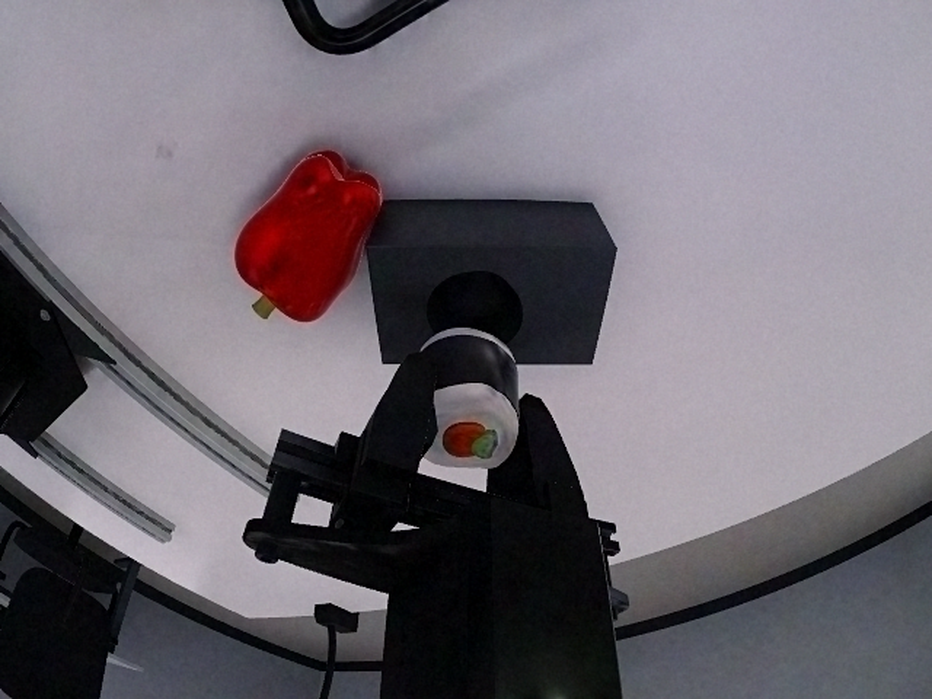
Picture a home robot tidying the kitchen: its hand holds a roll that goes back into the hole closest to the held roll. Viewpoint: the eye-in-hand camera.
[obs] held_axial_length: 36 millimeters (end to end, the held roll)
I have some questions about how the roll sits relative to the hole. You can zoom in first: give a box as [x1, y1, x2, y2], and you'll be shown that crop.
[310, 250, 580, 520]
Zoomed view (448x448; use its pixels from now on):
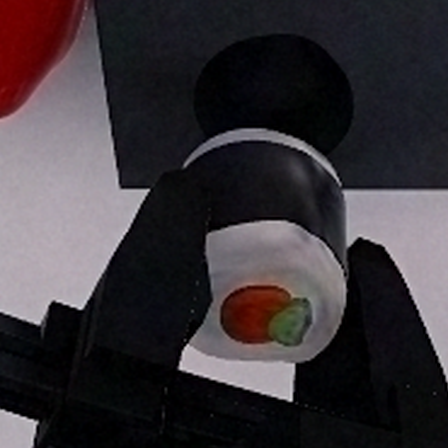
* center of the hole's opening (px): (276, 105)
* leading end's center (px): (260, 189)
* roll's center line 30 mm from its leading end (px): (259, 304)
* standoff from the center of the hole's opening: 26.8 mm
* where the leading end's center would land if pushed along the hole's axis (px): (260, 110)
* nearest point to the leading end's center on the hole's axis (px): (278, 184)

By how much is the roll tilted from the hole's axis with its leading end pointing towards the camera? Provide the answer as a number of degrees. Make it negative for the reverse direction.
0

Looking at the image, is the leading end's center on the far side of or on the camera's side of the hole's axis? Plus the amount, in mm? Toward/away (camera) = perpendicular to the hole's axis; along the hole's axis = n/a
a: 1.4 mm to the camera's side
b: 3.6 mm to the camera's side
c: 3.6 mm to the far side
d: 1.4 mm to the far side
d

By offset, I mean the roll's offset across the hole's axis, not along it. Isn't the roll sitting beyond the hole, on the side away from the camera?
Yes
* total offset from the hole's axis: 3.9 mm
